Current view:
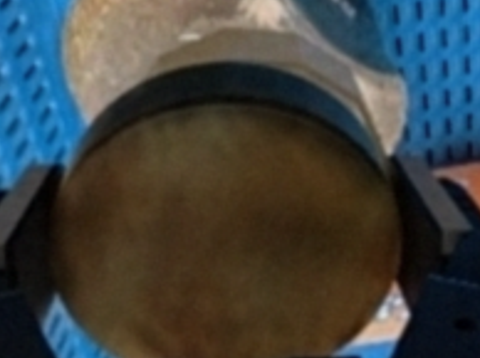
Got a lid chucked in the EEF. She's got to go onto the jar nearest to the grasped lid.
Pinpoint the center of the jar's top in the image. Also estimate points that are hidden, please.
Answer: x=250, y=177
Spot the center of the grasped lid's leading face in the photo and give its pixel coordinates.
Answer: x=227, y=204
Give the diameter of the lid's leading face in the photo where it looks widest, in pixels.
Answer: 320 px
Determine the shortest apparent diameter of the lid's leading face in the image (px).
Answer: 267 px
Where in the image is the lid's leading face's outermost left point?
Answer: x=65, y=214
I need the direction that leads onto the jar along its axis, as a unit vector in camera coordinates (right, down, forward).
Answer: [-0.07, -0.46, 0.88]
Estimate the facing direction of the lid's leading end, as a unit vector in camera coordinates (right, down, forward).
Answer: [-0.06, -0.39, 0.92]
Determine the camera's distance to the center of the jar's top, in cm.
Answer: 16.0 cm
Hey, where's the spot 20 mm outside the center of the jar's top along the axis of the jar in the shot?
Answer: x=255, y=241
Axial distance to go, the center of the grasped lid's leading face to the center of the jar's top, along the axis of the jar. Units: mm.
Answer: 8 mm
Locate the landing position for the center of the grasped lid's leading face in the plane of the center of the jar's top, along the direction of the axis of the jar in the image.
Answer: x=226, y=181
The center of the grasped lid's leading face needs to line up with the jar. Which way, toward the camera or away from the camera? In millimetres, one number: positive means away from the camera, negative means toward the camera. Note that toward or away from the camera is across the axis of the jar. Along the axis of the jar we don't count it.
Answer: -1
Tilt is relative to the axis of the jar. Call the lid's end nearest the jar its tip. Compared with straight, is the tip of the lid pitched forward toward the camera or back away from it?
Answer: The tip is pitched back away from the camera.
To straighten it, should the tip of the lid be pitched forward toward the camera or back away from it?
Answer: The tip should be pitched forward toward the camera.
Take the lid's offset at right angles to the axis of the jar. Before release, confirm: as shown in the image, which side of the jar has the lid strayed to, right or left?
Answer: Left
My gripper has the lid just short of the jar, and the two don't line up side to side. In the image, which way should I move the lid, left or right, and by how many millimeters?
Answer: Right, 5 mm
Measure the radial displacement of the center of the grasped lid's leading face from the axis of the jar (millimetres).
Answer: 5 mm
